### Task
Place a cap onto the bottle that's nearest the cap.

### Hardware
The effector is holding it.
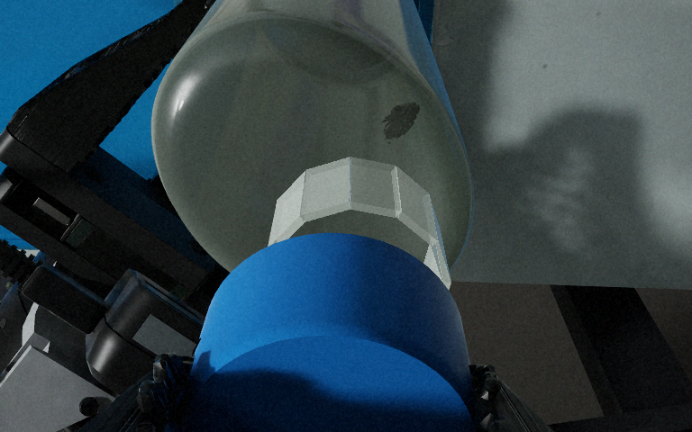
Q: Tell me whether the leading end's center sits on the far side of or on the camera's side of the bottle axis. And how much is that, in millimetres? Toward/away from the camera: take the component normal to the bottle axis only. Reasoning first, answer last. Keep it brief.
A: Leading end at (334, 346), bottle at (355, 286)
Gap along the axis ≈ 18.9 mm
Pushed straight on, it lands at (336, 276)
Its miss has a component of 10.5 px towards the camera
Scale that way ≈ 4.93 px/mm
Offset = 10.5 / 4.93 = 2.1 mm
So: camera's side, 2.1 mm
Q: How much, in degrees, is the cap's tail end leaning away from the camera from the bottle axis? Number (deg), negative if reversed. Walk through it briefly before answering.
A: If it were straight, the cap would be seen about 38° from end-on
It's seen about 38° from end-on
Its tail end leans 38 - 38 = 0°
So: 0
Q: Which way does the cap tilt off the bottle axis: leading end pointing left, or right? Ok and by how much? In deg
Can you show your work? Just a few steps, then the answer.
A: Leading end at (334, 346)
10 mm back along its center line: (331, 392)
If it were straight, that would be at (332, 392)
The difference has a component of 0.6 px left
At about 7.4 px/mm, that's 0.6 / 7.4 = 0.1 mm
Its tail end leans asin(0.1 / 10) = 1° that way, so its leading end points right
So: right, 1°
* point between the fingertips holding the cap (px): (330, 401)
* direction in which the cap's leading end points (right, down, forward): [0.02, -0.47, 0.88]
